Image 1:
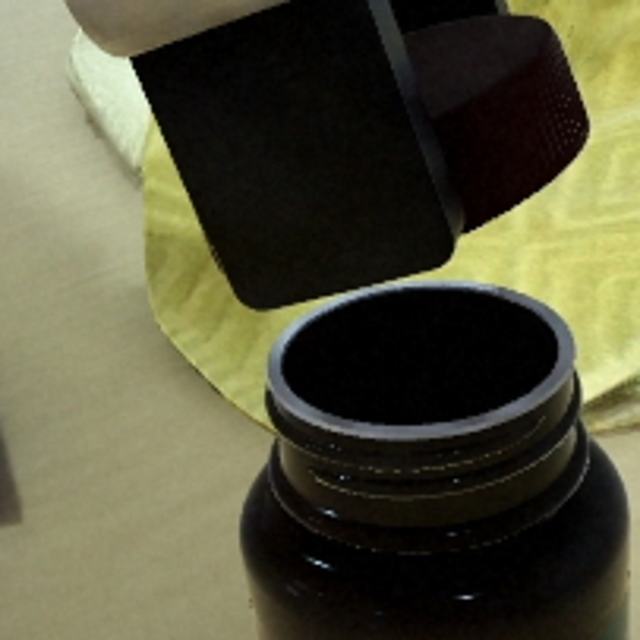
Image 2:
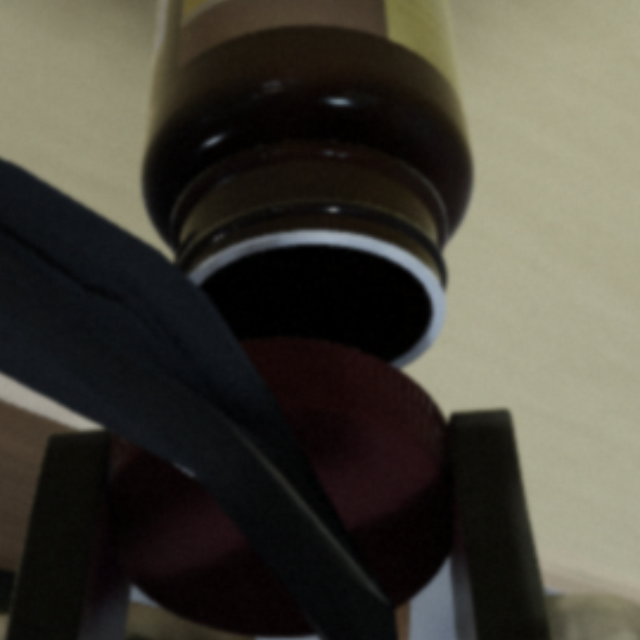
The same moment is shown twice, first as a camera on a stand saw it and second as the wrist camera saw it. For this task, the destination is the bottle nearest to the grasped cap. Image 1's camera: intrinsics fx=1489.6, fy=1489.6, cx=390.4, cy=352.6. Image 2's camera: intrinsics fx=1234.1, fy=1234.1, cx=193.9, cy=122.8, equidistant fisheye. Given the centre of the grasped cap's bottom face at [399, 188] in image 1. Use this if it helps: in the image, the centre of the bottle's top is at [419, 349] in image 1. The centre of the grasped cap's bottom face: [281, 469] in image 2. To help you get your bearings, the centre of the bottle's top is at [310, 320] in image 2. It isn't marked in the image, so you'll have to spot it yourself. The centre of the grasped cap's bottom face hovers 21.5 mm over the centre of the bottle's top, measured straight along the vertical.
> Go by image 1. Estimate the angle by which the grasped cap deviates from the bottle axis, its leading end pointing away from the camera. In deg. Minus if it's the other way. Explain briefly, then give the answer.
If it were straight, the grasped cap would be seen about 67° from end-on
It's seen about 72° from end-on
Its rear end leans 72 - 67 = 5° farther from the camera, so its leading end points closer to the camera
So: -5

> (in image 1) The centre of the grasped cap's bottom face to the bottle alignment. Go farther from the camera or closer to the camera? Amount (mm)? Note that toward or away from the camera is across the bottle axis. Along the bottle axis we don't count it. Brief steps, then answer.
Image 1: leading end at [399, 188], bottle at [419, 349]
Image 2: leading end at [281, 469], bottle at [310, 320]
Let g be the gap along the axis, d the offset away from image 1's camera, and s the offset to the right in image 1
s ≈ -0.7 mm
In image 1 it looks 16.9 mm out along the axis: 0.87 g + 0.49 d = 16.9
In image 2 it looks -3.7 mm across the axis (right is positive): 0.97 d + 0.26 s = -3.7
Solving: g = 21.5 mm, d = -3.6 mm
So: 3.6 mm farther
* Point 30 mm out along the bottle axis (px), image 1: [398, 97]
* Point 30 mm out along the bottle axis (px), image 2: [312, 531]
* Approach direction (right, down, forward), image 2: [0.04, -0.72, 0.69]
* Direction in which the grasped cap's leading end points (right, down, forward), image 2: [0.06, -0.49, 0.87]
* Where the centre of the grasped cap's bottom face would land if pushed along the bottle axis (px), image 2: [281, 322]
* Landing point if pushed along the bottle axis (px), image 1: [415, 366]
